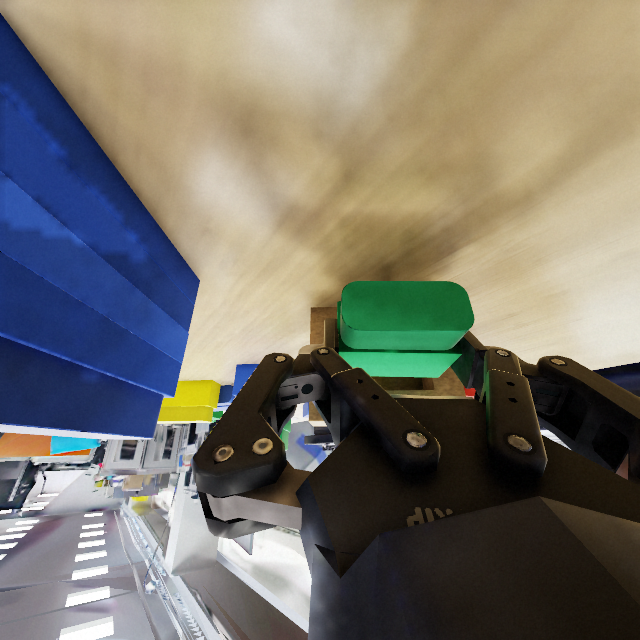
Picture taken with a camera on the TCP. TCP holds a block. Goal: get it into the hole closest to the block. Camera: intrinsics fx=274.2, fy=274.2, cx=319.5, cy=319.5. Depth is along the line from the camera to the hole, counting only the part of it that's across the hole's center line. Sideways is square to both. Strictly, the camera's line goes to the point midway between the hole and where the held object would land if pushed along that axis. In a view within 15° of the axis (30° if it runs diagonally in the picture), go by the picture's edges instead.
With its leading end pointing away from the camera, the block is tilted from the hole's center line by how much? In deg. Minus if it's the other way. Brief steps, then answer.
Leading end at (385, 353)
50 mm back along its center line: (401, 313)
If it were straight, that would be at (400, 319)
The difference has a component of 5.6 px further from the camera
At about 1.79 px/mm, that's 5.6 / 1.79 = 3.1 mm
Its tail end leans asin(3.1 / 50) = 4° that way, so its leading end points nearer to the camera
=> -4
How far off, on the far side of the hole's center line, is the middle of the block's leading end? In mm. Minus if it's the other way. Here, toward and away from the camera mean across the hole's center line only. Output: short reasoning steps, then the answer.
Leading end at (385, 353), hole at (382, 366)
Gap along the axis ≈ 14.7 mm
Pushed straight in, it lands at (382, 360)
Its miss has a component of 5.4 px further from the camera
Scale that way ≈ 1.36 px/mm
Offset = 5.4 / 1.36 = 4.0 mm
=> +4.0
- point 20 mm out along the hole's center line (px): (386, 357)
